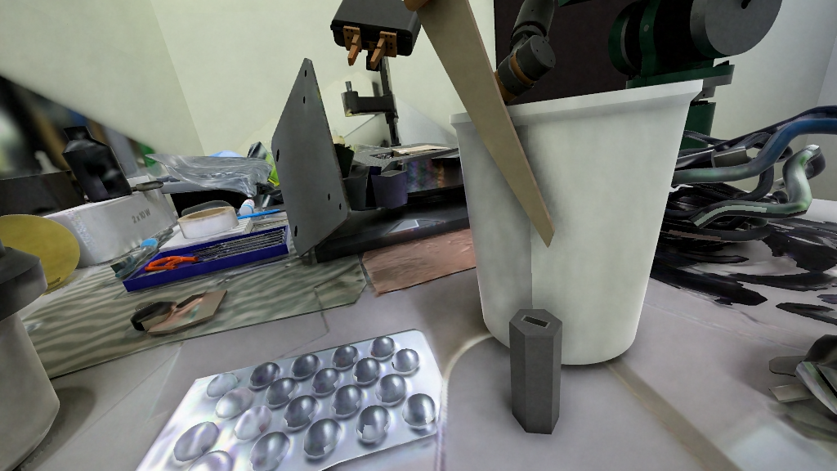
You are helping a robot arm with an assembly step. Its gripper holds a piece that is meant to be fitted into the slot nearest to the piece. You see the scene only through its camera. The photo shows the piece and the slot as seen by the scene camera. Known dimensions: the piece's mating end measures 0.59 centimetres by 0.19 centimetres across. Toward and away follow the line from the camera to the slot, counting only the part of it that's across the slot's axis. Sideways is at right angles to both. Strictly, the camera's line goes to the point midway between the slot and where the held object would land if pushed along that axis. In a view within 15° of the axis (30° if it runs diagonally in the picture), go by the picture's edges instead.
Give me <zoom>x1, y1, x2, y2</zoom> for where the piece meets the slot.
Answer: <zoom>420, 120, 680, 380</zoom>
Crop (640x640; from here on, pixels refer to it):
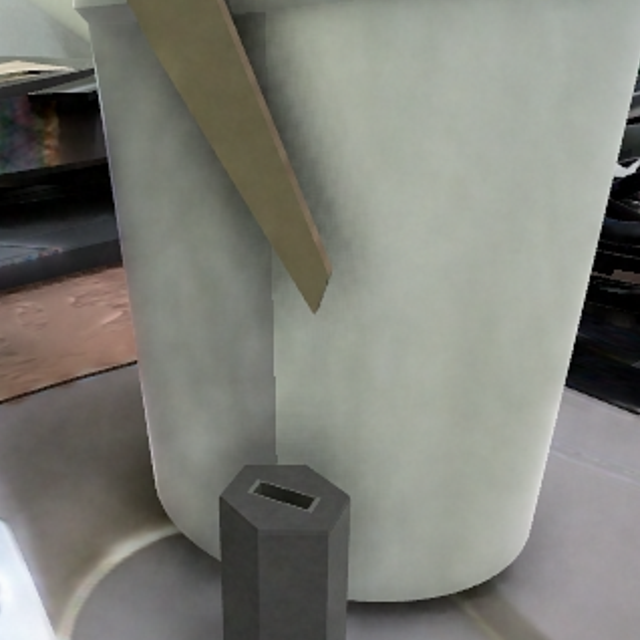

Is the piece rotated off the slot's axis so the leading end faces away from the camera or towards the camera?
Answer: towards

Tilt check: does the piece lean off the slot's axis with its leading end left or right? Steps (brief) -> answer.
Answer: Leading end at (320, 310)
30 mm back along its center line: (217, 74)
If it were straight, that would be at (325, 45)
The difference has a component of 109.6 px left
At about 9.78 px/mm, that's 109.6 / 9.78 = 11.2 mm
Its upper end leans asin(11.2 / 30) = 22° that way, so its leading end points right
Final answer: right

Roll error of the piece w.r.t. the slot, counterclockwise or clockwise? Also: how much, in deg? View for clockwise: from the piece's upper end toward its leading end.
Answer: counterclockwise, 4 deg

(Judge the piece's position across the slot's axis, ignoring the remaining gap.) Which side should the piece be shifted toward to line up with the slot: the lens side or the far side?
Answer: the lens side

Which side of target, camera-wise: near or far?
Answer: Far.

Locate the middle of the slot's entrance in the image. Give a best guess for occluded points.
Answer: (283, 495)

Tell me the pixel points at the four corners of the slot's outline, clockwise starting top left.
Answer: (261, 481), (315, 498), (307, 510), (252, 492)

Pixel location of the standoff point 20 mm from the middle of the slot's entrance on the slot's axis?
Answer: (283, 345)

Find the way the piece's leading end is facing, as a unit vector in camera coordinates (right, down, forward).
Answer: [0.43, 0.90, 0.08]

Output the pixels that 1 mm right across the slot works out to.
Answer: 8.9

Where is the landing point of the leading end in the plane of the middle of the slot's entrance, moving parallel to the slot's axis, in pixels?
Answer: (317, 467)
